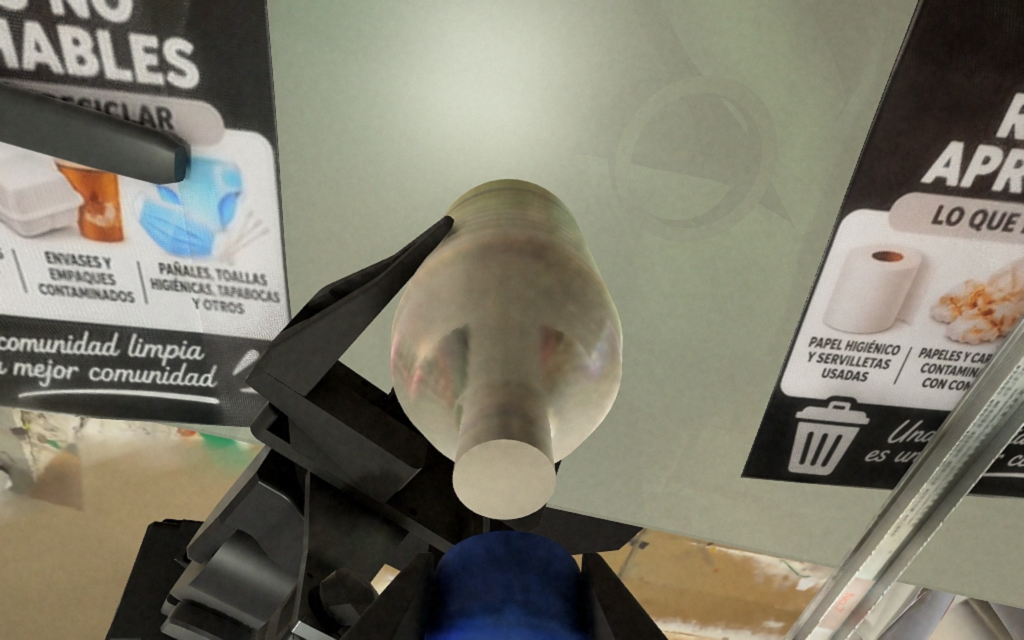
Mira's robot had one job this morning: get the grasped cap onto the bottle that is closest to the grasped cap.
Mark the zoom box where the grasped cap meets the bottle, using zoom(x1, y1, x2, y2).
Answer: zoom(330, 330, 640, 640)
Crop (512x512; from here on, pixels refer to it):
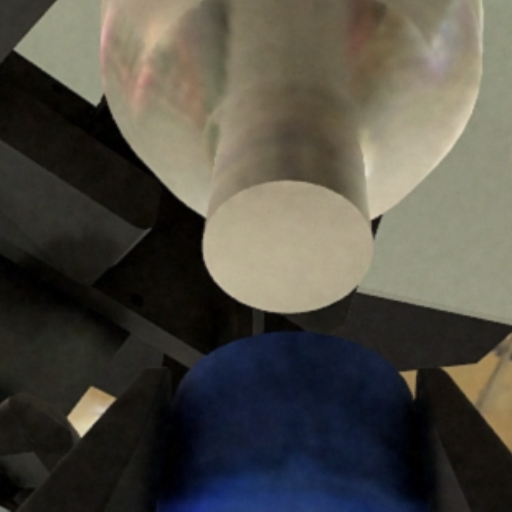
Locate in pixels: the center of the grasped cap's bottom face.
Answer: [293, 416]
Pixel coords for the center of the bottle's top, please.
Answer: [287, 249]
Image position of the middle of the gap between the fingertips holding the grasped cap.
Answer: [293, 409]
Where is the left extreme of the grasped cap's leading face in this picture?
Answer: [172, 414]
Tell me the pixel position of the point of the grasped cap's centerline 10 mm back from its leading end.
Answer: [293, 501]
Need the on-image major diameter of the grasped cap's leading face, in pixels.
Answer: 242
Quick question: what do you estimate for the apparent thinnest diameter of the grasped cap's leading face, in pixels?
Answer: 161
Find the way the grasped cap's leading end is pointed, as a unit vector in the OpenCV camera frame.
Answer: [0.00, -0.45, 0.89]
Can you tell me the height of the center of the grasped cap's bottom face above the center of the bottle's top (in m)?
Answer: 0.0246
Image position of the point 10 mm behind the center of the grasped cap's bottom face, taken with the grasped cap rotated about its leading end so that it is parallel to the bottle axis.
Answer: [293, 500]
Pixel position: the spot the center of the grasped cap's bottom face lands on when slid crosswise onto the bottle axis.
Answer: [284, 400]
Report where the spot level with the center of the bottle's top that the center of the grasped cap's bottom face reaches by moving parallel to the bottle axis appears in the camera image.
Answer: [295, 264]
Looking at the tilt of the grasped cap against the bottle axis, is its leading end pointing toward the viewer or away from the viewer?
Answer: toward
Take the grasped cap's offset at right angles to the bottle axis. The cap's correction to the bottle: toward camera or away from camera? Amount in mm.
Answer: Toward camera, 2.6 mm.
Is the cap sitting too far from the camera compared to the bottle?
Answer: Yes
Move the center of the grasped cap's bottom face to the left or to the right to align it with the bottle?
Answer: left
